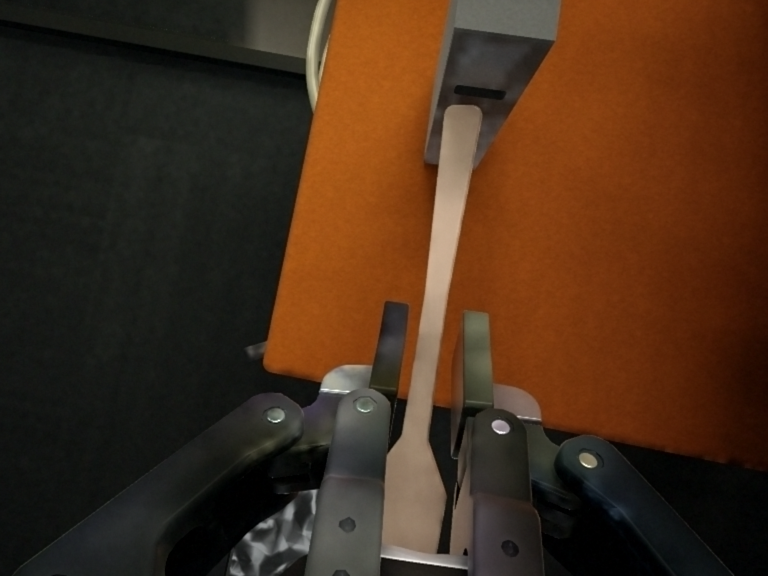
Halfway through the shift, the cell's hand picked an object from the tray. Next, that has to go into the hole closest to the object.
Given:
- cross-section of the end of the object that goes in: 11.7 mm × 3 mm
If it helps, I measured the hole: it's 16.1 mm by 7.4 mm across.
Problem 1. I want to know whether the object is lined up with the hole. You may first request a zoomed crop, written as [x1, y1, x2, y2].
[320, 10, 550, 240]
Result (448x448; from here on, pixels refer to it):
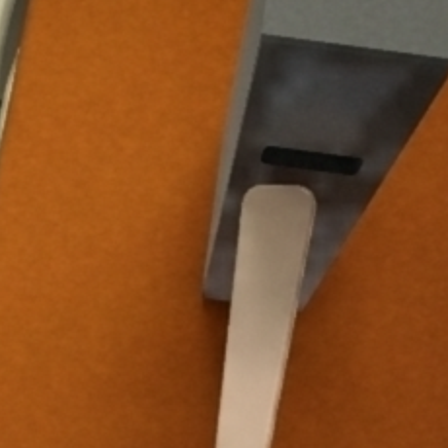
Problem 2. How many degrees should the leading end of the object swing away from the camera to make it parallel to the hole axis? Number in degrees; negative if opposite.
-1
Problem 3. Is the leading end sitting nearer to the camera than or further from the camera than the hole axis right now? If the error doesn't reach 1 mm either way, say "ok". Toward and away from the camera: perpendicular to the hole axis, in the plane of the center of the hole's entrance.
Nearer
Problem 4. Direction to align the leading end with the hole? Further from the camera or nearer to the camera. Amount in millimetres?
2.1 mm further
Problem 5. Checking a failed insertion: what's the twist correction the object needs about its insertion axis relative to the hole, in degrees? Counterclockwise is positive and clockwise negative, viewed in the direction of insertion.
-17°
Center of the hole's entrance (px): x=311, y=160
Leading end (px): x=281, y=187
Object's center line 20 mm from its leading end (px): x=263, y=308
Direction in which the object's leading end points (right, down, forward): [0.15, -0.99, 0.05]
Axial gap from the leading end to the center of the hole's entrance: 5.6 mm
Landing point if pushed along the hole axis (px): x=286, y=153
